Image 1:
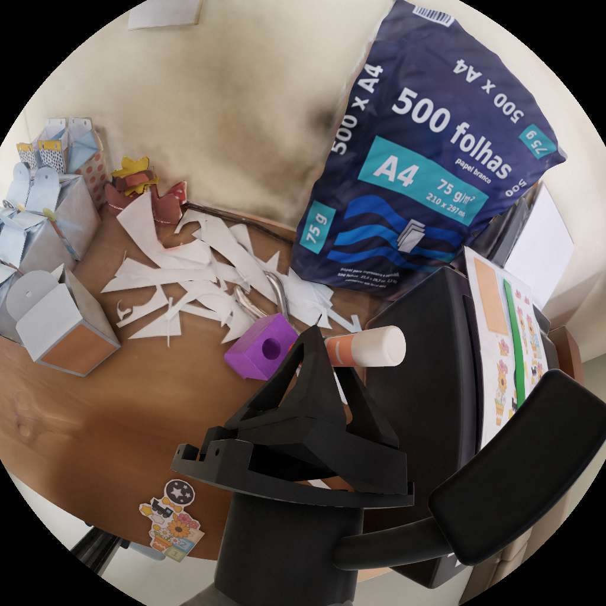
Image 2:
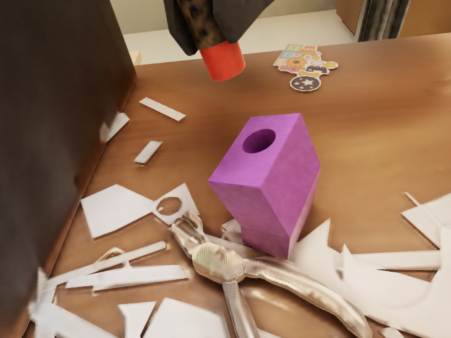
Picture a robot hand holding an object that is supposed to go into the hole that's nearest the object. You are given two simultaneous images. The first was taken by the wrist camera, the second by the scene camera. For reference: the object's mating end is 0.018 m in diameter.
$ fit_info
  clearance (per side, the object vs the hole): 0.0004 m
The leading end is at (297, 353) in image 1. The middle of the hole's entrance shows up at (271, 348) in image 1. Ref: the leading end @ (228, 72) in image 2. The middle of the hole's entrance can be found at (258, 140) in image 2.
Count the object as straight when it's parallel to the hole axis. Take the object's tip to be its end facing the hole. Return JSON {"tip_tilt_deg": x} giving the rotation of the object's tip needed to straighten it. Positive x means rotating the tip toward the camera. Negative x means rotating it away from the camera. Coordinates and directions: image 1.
{"tip_tilt_deg": 7}
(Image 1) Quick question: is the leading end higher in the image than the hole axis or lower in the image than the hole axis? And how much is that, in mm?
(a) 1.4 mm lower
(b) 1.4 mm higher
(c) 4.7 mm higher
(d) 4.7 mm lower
d
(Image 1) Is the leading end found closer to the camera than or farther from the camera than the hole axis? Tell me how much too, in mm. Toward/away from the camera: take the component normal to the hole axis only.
2.5 mm closer
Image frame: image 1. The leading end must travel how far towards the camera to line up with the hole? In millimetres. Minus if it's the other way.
-2.5
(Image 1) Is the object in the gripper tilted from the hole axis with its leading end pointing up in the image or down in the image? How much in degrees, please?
0°
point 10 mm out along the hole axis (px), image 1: (278, 348)
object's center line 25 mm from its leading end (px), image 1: (319, 352)
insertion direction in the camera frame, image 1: [-0.64, 0.19, 0.74]
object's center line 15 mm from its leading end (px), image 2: (216, 40)
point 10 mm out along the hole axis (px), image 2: (251, 126)
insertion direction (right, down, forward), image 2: [0.45, 0.68, 0.58]
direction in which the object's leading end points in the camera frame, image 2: [0.35, 0.73, 0.59]
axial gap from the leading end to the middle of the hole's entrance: 37.5 mm
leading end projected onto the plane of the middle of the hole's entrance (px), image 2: (259, 134)
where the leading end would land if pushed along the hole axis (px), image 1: (269, 354)
